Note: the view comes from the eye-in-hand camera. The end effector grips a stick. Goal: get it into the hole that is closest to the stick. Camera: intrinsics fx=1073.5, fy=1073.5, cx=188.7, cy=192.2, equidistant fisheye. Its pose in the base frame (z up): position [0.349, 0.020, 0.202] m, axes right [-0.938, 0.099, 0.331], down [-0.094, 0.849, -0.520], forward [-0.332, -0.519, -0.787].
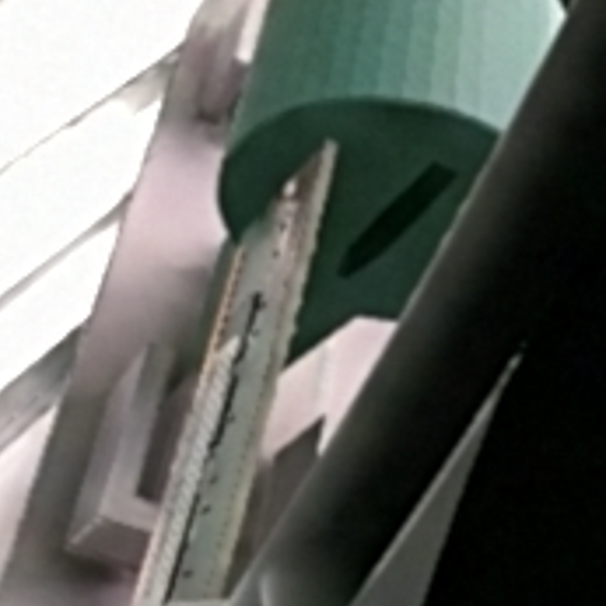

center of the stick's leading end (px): [285, 191]
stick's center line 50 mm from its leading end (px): [193, 523]
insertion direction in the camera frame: [0.23, -0.76, 0.60]
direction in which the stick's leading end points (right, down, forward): [0.27, -0.81, 0.52]
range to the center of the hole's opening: 16.0 cm
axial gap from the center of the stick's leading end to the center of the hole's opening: 2.4 mm
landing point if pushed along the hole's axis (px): [288, 179]
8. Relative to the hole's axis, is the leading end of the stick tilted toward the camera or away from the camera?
toward
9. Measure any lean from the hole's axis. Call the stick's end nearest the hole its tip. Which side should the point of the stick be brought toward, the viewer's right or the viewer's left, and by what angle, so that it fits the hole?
The viewer's left, 2°
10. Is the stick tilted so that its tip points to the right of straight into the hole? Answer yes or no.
yes
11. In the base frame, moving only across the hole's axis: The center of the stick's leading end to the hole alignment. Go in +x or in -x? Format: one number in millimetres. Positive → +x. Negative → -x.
-16.0
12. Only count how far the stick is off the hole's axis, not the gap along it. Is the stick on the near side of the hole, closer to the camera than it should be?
Yes
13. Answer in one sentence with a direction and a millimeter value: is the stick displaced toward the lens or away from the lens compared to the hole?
It is displaced 6.4 mm toward the lens.
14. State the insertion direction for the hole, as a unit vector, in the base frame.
[-0.35, -0.94, 0.00]
